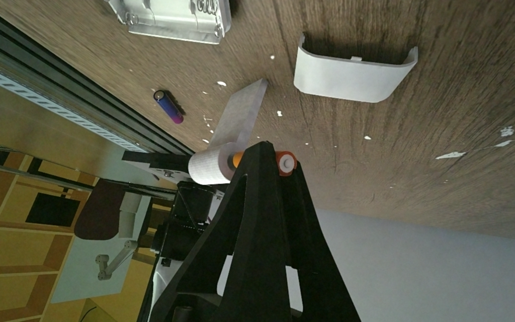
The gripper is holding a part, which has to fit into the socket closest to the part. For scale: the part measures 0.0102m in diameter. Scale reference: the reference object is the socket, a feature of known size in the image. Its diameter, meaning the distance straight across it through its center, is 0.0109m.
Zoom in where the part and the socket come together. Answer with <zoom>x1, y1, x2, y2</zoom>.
<zoom>200, 110, 300, 210</zoom>
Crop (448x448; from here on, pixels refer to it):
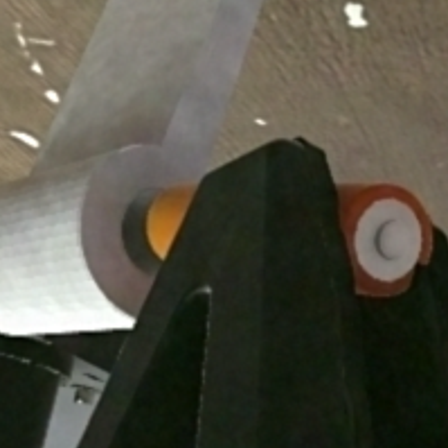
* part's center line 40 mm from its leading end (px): (367, 238)
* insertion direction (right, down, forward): [-0.62, 0.10, 0.77]
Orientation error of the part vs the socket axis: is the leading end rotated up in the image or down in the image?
up
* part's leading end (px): (183, 224)
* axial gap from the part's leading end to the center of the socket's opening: 5 mm
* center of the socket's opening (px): (158, 233)
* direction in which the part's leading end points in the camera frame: [-0.48, -0.03, 0.88]
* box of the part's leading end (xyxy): [144, 183, 219, 266]
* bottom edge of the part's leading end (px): (188, 265)
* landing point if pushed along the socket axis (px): (159, 229)
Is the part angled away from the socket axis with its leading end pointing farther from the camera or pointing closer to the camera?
farther
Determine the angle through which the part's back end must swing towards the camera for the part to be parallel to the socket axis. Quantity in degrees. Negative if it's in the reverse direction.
-11
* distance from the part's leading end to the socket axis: 1 mm
